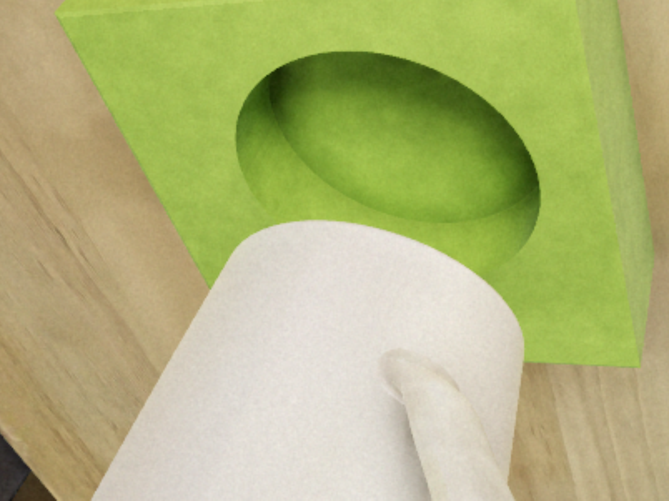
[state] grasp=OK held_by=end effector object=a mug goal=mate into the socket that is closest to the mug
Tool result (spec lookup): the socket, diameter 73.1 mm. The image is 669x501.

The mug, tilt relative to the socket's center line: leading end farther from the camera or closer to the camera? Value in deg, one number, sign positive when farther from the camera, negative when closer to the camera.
-6
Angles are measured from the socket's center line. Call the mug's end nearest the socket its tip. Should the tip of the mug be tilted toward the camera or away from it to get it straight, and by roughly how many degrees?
Away from the camera, 6°
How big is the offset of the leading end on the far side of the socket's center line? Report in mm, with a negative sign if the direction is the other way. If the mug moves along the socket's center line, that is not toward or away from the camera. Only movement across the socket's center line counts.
13.6
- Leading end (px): x=374, y=313
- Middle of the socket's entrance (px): x=384, y=179
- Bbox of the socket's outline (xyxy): [236, 50, 539, 284]
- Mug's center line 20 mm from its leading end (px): x=347, y=391
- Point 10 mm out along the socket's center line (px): x=371, y=209
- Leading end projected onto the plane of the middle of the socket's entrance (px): x=405, y=228
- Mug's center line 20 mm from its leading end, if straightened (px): x=347, y=386
